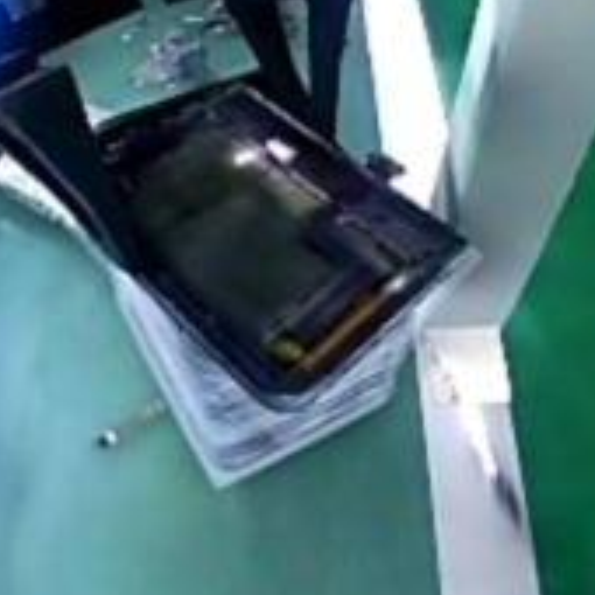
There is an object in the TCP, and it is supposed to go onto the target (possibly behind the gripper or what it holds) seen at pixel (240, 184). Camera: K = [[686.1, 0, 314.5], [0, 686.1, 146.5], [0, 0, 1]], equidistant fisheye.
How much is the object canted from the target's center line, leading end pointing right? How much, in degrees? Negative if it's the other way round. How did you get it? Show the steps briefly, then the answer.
Leading end at (255, 229)
10 mm back along its center line: (256, 210)
If it were straight, that would be at (255, 211)
The difference has a component of 0.1 px right
At about 2.91 px/mm, that's 0.1 / 2.91 = 0.0 mm
Its top leans asin(0.0 / 10) = 0° that way
Answer: 0

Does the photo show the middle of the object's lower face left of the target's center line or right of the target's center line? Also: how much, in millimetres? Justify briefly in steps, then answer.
Leading end at (255, 229), target at (240, 184)
Gap along the axis ≈ 3.5 mm
Pushed straight on, it lands at (255, 235)
Its miss has a component of 14.6 px right
Scale that way ≈ 2.71 px/mm
Offset = 14.6 / 2.71 = 5.4 mm
Answer: right, 5.4 mm

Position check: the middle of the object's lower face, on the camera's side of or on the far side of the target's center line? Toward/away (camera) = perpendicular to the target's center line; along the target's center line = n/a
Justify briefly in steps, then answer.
Leading end at (255, 229), target at (240, 184)
Gap along the axis ≈ 3.5 mm
Pushed straight on, it lands at (255, 235)
Its miss has a component of 51.1 px towards the camera
Scale that way ≈ 2.07 px/mm
Offset = 51.1 / 2.07 = 24.7 mm
Answer: camera's side

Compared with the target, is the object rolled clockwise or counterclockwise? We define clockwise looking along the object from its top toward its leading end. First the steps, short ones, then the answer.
Across its leading end, its midline runs from (143, 310) to (349, 160)
Matched to the target, that would run from (123, 281) to (372, 181)
So it's rolled about 15° counterclockwise
Answer: counterclockwise

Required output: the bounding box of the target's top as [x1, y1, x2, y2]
[81, 63, 430, 360]

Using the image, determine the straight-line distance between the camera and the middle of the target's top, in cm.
26.2 cm

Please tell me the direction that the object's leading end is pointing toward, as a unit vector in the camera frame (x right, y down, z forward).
[-0.07, 0.72, 0.69]
